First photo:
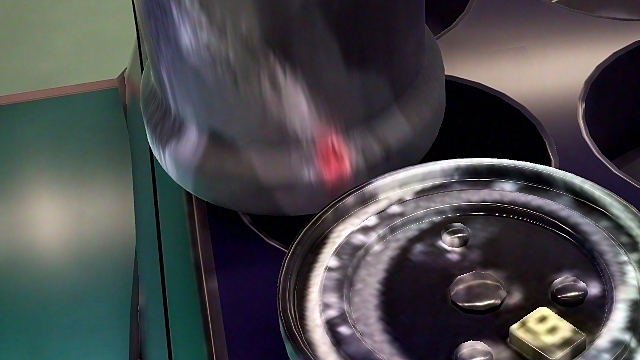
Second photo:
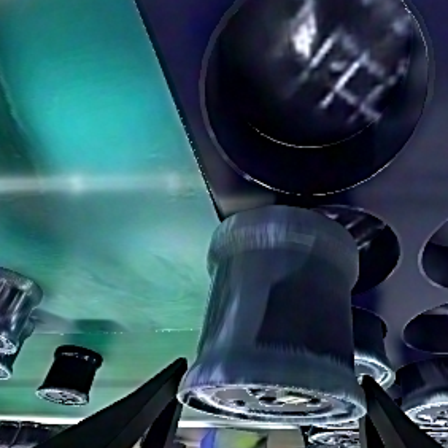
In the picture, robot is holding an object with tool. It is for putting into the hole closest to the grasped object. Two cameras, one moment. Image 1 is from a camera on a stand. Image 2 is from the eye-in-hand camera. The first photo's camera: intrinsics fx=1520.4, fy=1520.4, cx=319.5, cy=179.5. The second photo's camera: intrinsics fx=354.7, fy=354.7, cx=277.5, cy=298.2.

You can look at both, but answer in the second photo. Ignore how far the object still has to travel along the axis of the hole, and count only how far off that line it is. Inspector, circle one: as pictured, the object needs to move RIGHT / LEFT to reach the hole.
Right

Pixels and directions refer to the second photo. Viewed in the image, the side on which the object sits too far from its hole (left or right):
Left

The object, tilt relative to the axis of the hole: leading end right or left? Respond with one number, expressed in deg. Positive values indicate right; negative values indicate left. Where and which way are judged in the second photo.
1

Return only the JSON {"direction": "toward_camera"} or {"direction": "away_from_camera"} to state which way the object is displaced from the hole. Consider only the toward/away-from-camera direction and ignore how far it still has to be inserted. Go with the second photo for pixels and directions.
{"direction": "toward_camera"}

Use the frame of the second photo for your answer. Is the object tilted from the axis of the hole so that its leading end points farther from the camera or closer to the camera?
Closer

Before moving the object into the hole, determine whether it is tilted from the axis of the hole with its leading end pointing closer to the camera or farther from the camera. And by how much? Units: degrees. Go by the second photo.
Closer, 6°
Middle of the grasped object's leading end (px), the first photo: (295, 110)
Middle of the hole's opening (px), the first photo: (391, 163)
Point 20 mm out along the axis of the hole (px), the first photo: (388, 93)
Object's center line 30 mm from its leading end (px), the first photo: (282, 10)
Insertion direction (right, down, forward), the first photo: [0.06, 0.78, 0.62]
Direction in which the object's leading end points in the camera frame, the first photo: [0.08, 0.70, 0.71]
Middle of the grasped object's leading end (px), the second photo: (283, 255)
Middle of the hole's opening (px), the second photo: (326, 259)
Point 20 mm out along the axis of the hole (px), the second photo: (327, 291)
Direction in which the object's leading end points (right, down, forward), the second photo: [0.07, -0.88, 0.47]
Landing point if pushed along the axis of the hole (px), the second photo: (284, 242)
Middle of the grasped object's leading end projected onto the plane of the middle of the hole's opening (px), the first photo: (298, 137)

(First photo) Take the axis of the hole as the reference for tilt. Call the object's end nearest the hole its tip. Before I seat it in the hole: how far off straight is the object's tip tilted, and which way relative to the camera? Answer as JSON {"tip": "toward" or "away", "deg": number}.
{"tip": "away", "deg": 6}

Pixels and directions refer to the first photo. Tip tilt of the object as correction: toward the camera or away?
As correction, the tip should be tilted 6° toward the camera.
